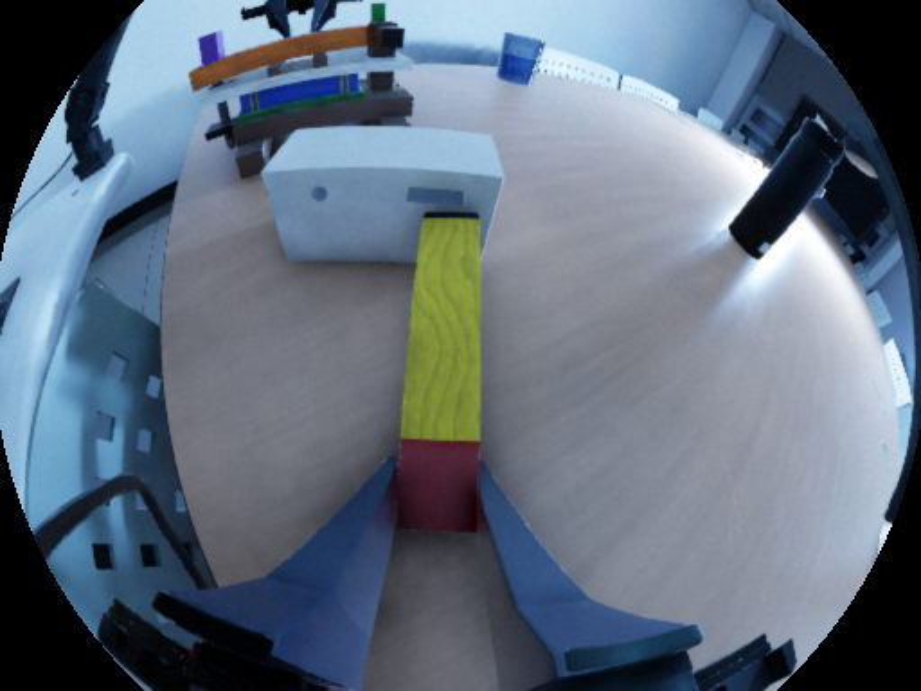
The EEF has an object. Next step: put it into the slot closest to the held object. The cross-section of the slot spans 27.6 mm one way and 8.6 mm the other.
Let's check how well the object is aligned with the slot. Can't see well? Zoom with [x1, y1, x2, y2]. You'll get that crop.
[290, 150, 600, 460]
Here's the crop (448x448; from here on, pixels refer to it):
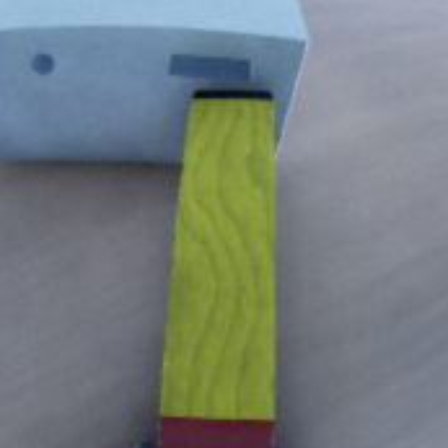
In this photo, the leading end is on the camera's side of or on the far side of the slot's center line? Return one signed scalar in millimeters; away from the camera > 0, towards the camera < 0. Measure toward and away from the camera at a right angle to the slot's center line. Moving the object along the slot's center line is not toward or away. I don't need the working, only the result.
6
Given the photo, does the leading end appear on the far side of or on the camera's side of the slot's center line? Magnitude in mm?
Far side, 6 mm
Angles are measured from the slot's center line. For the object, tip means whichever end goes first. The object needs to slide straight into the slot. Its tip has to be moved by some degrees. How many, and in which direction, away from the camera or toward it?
11 degrees, away from the camera.
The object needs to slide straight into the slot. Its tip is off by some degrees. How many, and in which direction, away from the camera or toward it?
11 degrees, toward the camera.
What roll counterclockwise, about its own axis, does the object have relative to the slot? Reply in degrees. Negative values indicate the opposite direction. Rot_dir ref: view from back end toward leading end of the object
8
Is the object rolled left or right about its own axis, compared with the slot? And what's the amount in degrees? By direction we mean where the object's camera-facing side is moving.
Left, 8°
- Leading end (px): [233, 90]
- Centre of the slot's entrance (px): [211, 67]
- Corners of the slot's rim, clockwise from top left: [169, 54], [256, 60], [251, 82], [167, 75]
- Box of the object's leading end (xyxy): [195, 88, 271, 93]
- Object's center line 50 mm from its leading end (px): [225, 229]
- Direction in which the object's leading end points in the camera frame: [0.03, -0.95, 0.33]
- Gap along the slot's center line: 5 mm
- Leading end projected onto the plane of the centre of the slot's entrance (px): [232, 82]
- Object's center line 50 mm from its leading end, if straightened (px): [238, 209]
